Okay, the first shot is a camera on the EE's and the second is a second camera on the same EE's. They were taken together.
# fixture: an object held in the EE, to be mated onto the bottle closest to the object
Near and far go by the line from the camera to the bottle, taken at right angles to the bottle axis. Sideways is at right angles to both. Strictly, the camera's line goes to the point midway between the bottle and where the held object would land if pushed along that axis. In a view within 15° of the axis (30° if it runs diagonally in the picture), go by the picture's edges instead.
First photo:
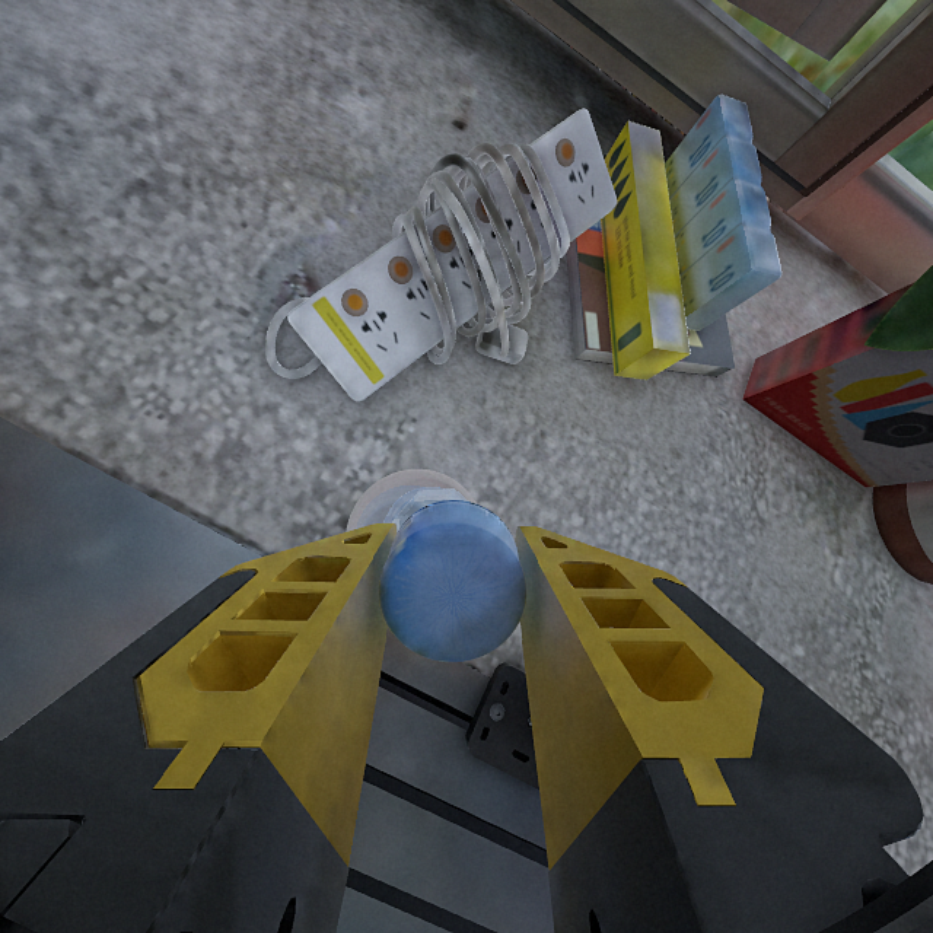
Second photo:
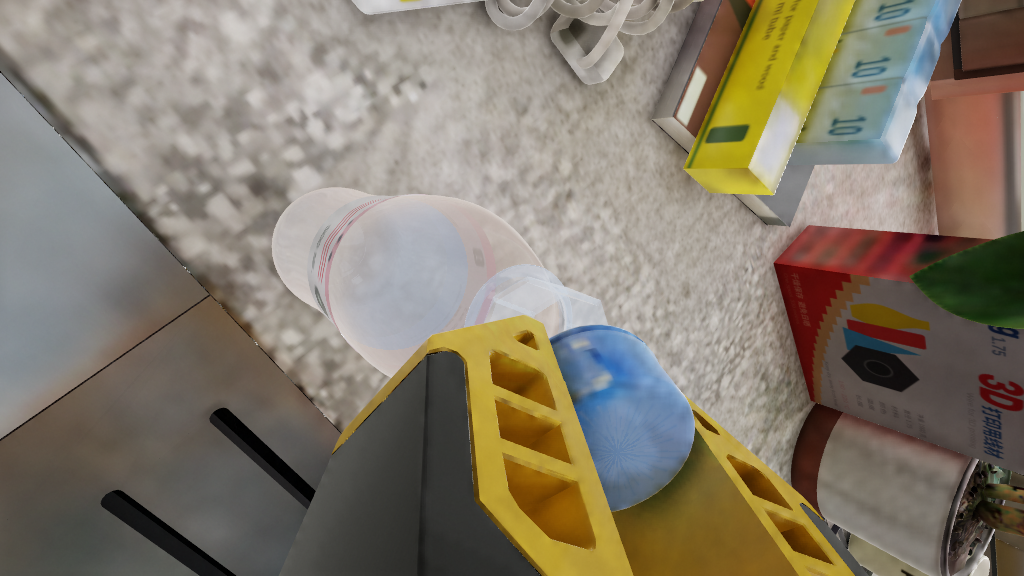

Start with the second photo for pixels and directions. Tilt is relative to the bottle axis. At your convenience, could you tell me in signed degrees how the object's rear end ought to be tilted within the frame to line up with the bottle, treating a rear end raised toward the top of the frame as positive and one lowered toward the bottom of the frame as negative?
+21°
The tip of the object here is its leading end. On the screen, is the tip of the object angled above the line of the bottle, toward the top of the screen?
Yes
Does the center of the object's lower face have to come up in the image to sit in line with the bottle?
yes
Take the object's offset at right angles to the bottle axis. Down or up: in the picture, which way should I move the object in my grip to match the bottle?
up
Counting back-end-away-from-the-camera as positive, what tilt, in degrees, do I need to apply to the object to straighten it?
12 degrees
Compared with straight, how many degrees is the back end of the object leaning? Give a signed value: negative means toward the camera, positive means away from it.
-12°
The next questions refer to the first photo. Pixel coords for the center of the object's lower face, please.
[454, 559]
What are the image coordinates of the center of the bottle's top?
[441, 533]
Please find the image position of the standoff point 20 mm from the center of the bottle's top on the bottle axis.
[456, 531]
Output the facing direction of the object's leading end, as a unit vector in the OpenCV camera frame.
[-0.02, -0.15, 0.99]
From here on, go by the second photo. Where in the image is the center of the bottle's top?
[566, 348]
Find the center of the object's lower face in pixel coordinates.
[583, 390]
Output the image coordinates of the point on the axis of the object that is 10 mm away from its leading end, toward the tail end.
[600, 421]
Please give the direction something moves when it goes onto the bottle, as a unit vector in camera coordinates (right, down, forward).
[-0.54, -0.18, 0.82]
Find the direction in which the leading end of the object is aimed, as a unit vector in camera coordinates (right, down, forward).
[-0.19, -0.41, 0.89]
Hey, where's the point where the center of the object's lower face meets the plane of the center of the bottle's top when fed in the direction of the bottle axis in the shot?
[561, 379]
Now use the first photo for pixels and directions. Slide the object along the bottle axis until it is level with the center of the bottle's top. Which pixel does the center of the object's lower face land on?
[448, 558]
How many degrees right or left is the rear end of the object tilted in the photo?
12° left.
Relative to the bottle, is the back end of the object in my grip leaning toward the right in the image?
No
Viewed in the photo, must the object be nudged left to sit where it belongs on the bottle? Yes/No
Yes
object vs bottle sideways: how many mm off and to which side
2 mm, right
